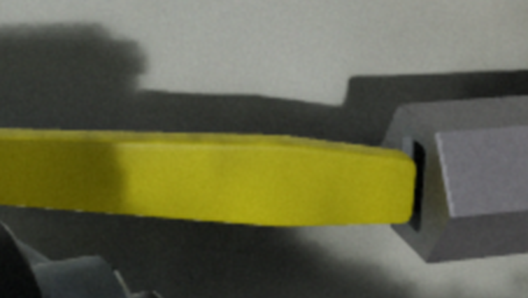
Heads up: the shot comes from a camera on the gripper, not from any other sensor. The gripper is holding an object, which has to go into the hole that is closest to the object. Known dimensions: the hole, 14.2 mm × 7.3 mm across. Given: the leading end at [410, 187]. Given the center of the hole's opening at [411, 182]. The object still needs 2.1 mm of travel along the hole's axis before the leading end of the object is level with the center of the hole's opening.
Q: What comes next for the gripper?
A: Tilt the object's tail end 7.8° down in the image and 7.9° toward the camera, pivoting on its leading end. Roll it 6.1° clockwise, as seen from its tail end. Move the object 0.7 mm up in the image and 3.4 mm away from the camera. Then guide it straight in.

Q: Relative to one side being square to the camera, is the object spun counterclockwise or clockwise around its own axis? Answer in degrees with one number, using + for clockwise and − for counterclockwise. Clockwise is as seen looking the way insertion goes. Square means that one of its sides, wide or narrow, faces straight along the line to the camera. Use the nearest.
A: +17.2

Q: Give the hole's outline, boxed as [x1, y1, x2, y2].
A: [398, 131, 425, 235]

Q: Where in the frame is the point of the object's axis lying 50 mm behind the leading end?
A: [85, 169]

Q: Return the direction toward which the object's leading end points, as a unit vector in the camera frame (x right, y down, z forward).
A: [1.00, 0.07, 0.06]

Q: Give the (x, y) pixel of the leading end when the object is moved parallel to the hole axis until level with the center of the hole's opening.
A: [422, 186]
